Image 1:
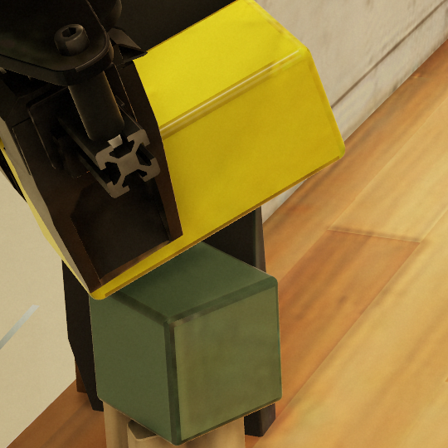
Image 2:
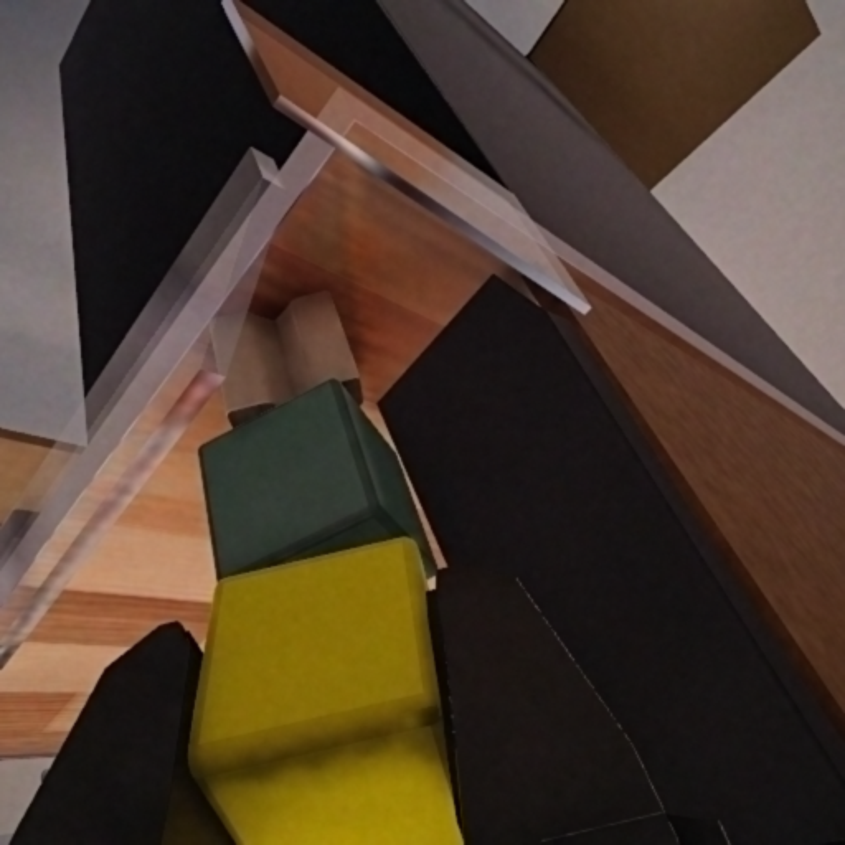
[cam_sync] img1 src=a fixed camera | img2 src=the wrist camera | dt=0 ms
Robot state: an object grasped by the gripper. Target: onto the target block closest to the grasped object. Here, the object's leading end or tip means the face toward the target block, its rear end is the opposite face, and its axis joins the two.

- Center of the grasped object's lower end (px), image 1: [196, 198]
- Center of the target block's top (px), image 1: [182, 276]
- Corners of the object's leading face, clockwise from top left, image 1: [44, 238], [288, 98], [351, 157], [97, 306]
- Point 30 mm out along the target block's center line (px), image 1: [173, 144]
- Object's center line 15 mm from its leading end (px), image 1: [173, 143]
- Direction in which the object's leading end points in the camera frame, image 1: [0.28, 0.72, 0.64]
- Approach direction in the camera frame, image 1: [0.03, 0.90, 0.43]
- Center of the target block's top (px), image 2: [337, 582]
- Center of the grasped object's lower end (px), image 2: [363, 689]
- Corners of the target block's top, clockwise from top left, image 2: [213, 590], [380, 508], [442, 575], [303, 642]
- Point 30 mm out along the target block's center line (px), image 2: [385, 762]
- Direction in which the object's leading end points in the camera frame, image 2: [-0.12, -0.52, 0.84]
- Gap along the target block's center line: 17.3 mm
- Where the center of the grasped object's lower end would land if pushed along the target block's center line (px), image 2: [338, 593]
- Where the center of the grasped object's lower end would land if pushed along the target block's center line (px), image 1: [201, 273]

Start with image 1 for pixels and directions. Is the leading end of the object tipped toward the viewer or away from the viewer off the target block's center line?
Away

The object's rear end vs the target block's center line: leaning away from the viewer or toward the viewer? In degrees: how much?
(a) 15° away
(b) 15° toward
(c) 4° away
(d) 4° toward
b

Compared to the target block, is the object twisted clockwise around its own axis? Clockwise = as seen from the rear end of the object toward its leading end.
Yes

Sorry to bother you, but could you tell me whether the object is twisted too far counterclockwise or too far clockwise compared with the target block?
Clockwise

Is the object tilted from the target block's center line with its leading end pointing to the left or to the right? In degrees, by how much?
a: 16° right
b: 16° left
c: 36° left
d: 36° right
a

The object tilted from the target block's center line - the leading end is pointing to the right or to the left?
Right

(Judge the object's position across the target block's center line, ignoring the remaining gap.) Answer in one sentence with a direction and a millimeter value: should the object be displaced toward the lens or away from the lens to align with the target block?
It should be displaced 0.8 mm toward the lens.

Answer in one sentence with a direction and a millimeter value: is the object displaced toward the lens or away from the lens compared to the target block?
It is displaced 0.8 mm away from the lens.

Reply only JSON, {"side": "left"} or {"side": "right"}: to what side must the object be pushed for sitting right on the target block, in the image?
{"side": "left"}

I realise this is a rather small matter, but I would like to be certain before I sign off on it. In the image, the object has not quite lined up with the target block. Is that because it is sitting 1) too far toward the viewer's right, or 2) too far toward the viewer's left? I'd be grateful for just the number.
1

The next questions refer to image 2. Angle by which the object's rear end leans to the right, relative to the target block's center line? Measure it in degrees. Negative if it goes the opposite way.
-9

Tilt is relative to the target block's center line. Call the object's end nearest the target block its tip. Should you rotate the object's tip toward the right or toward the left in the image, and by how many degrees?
Toward the left, 9°

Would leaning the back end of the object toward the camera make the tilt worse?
Yes

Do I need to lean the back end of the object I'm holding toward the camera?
No.
